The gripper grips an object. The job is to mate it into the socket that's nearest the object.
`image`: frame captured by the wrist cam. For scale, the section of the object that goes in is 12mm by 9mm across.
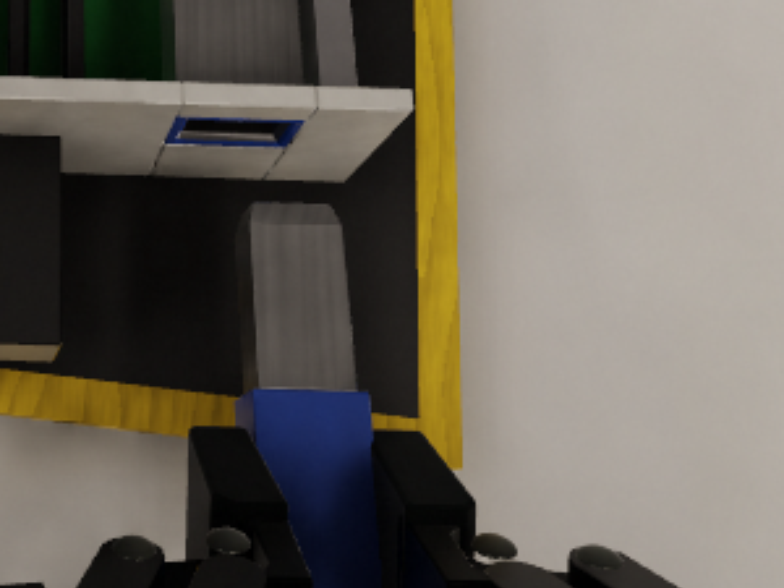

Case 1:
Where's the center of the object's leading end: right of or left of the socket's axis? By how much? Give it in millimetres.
Right, 6.2 mm

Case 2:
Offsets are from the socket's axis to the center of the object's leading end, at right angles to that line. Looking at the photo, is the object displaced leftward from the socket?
No

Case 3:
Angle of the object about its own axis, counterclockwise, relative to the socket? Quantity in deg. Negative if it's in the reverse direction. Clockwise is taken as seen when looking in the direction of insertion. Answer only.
-1.3

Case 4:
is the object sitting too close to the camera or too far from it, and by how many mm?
too close to the camera, 3.3 mm
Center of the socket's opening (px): [233, 133]
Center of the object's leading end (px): [285, 208]
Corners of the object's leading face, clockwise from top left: [249, 200], [335, 202], [320, 217], [237, 214]
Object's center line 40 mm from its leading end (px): [311, 547]
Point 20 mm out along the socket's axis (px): [241, 283]
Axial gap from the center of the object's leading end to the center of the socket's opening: 11.1 mm
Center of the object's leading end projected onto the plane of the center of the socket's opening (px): [280, 125]
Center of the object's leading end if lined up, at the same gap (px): [237, 215]
